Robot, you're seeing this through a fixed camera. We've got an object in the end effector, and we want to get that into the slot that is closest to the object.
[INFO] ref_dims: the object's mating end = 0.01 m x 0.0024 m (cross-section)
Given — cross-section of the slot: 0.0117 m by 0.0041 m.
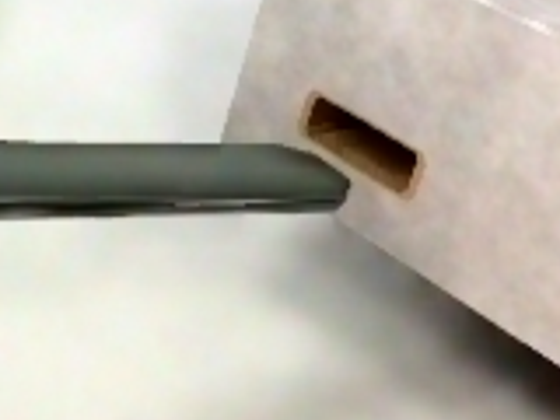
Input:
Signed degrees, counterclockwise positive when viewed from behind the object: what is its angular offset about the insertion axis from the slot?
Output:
+4.0

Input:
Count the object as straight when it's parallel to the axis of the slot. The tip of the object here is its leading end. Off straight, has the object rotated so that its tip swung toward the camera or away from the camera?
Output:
Toward the camera

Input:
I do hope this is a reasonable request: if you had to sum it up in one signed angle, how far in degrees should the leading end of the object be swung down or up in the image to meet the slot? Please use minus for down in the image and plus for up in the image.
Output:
+9.9°

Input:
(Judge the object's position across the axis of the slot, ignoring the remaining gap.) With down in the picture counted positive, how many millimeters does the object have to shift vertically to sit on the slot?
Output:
-2.3 mm

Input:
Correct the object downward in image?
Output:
No

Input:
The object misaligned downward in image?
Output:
Yes

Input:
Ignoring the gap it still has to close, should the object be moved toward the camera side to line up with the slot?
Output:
Yes

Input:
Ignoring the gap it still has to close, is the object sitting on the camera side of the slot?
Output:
No

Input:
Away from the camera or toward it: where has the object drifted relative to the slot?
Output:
Away from it
